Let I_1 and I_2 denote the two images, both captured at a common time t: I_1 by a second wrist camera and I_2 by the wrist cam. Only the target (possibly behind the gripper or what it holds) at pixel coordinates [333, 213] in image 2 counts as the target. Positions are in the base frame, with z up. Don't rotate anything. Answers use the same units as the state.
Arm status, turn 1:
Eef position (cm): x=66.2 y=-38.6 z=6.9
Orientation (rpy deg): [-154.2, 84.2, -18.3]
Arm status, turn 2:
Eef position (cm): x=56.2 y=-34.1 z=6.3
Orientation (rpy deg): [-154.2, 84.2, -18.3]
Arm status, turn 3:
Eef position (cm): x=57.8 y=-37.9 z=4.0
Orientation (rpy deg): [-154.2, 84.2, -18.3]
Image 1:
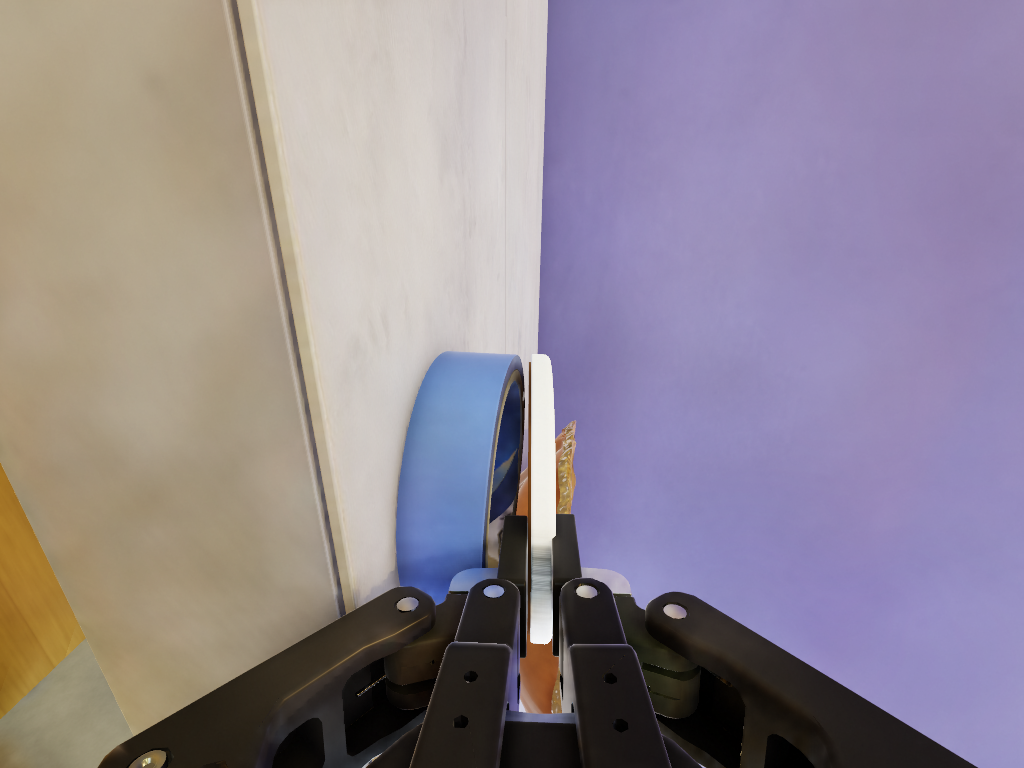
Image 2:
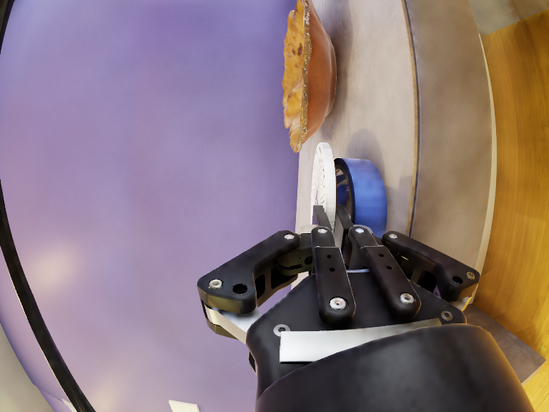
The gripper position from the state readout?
x=57.8 y=-37.9 z=4.0
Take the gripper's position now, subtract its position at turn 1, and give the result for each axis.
x=-8.4 y=0.7 z=-2.9
